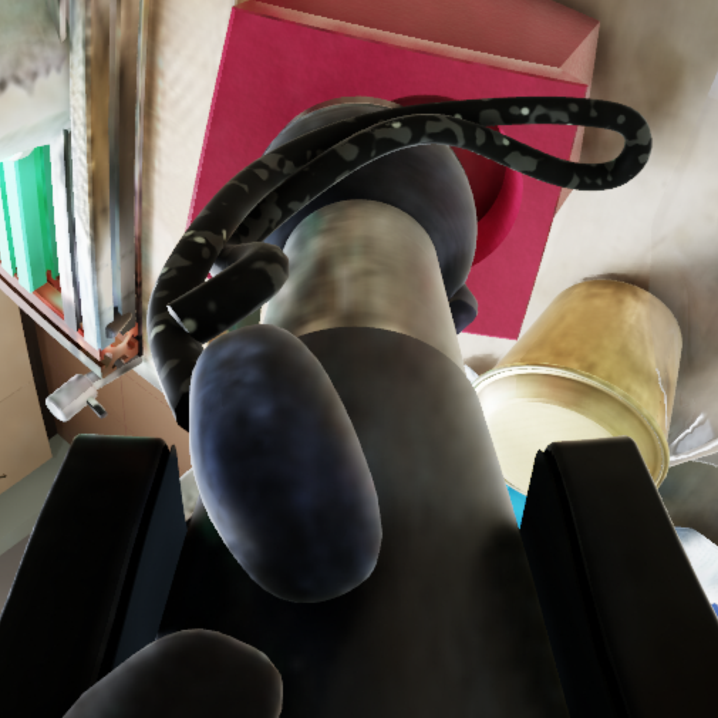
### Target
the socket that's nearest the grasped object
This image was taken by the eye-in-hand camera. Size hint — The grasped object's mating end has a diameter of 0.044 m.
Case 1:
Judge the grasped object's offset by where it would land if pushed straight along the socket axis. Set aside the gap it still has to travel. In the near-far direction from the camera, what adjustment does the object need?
Move it farther from the camera.

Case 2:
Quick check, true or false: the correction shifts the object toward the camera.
False

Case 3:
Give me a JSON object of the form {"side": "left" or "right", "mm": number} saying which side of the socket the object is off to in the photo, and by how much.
{"side": "left", "mm": 14.9}
